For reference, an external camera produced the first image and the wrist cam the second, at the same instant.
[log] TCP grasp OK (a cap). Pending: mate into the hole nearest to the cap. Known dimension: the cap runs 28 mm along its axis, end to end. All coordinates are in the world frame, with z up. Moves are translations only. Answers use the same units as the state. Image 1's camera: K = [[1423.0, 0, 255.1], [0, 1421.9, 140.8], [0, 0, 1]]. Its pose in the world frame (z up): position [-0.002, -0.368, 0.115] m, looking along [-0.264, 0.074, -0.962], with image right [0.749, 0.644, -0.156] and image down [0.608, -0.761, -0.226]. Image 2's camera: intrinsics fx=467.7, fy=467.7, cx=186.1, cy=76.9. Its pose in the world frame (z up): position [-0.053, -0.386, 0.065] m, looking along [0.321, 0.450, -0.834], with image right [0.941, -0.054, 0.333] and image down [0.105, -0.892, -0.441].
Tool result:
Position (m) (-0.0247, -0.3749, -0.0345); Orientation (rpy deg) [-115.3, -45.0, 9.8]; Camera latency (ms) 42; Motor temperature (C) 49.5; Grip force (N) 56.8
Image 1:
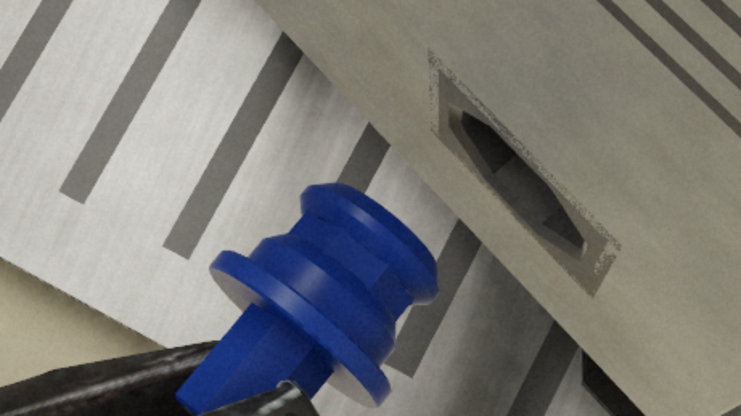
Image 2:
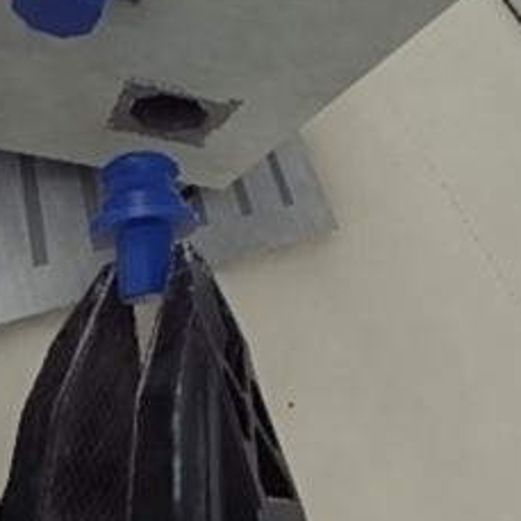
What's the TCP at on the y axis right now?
-0.3749
